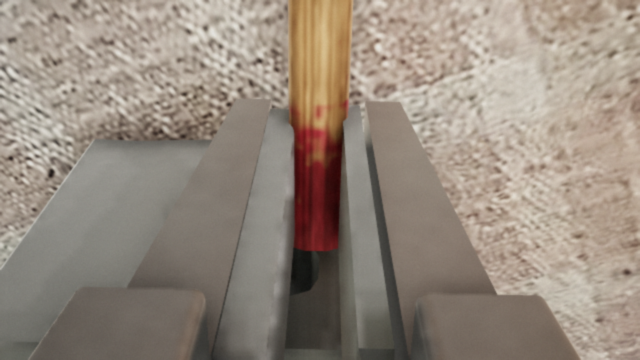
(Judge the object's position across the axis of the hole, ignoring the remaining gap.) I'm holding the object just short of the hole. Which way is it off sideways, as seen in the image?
Right.
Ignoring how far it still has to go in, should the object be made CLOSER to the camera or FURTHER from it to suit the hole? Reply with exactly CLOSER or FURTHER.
FURTHER
